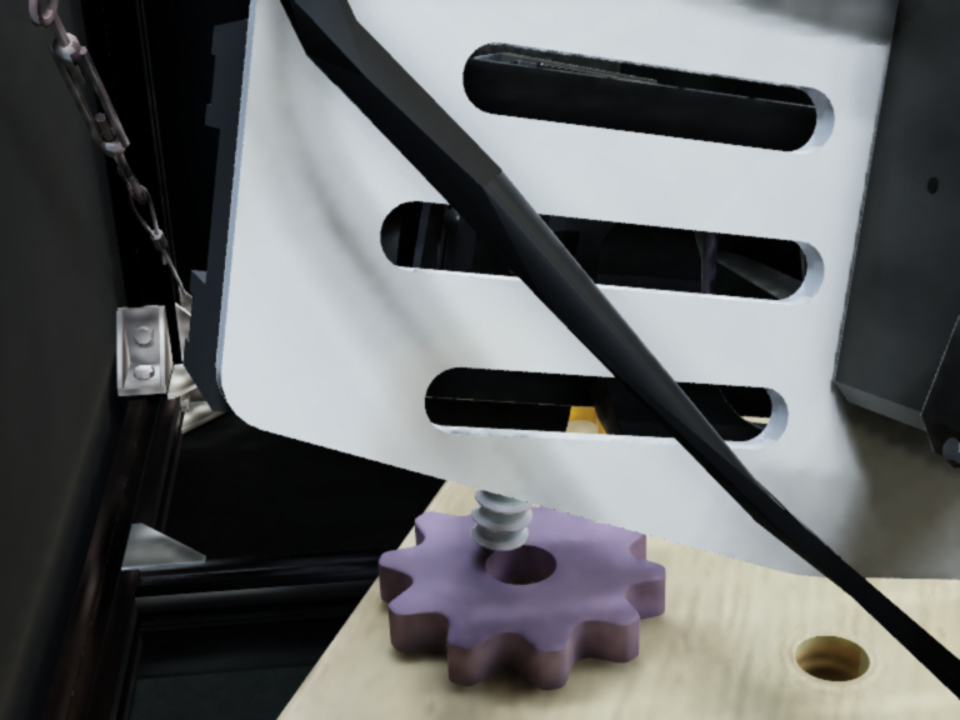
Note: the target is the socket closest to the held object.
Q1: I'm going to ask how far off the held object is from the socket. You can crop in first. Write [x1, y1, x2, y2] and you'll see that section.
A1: [400, 460, 600, 660]
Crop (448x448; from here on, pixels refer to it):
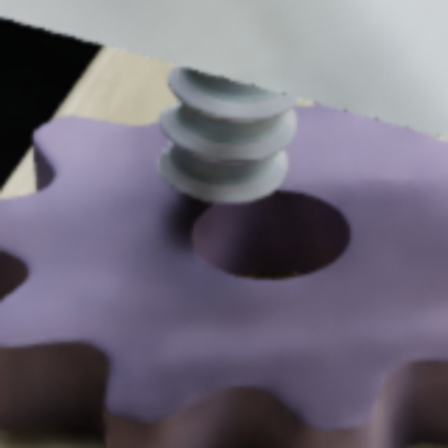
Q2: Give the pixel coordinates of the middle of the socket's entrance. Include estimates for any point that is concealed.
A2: (271, 233)
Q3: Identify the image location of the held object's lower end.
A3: (219, 176)
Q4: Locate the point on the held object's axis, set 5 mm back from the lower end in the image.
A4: (230, 126)
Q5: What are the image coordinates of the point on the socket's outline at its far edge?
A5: (269, 189)
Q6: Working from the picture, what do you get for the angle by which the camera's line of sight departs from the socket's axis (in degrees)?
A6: 56.1°
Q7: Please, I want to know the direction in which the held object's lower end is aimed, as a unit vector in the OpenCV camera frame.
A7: [-0.17, 0.90, 0.40]
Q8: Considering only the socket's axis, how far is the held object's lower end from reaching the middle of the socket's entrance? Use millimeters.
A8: 4 mm
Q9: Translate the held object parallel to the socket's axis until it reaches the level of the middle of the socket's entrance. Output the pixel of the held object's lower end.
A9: (220, 213)
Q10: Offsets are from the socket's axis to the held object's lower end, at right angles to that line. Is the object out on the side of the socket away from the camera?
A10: Yes
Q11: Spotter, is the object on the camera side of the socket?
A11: No
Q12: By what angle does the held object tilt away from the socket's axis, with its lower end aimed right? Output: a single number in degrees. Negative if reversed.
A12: -12.0
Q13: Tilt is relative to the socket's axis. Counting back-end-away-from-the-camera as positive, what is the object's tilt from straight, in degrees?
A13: 2.2 degrees
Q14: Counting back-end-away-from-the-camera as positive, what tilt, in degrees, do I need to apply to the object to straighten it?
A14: -2.2 degrees
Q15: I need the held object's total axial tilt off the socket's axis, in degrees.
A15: 12.2°
